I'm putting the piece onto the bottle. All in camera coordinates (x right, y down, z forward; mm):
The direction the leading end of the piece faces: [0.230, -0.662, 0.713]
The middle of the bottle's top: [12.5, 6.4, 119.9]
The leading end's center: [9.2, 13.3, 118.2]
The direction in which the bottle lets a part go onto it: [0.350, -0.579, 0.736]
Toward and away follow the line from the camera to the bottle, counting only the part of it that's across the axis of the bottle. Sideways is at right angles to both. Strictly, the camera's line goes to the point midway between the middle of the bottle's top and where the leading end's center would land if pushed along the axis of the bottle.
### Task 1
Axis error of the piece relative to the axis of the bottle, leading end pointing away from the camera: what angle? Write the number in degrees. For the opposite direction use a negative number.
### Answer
-3

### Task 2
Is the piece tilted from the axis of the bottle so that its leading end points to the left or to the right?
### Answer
Left

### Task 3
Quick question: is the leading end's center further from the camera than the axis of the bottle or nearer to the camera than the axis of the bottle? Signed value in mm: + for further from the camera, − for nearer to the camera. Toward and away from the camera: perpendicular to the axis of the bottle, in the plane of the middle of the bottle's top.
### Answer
+4.6
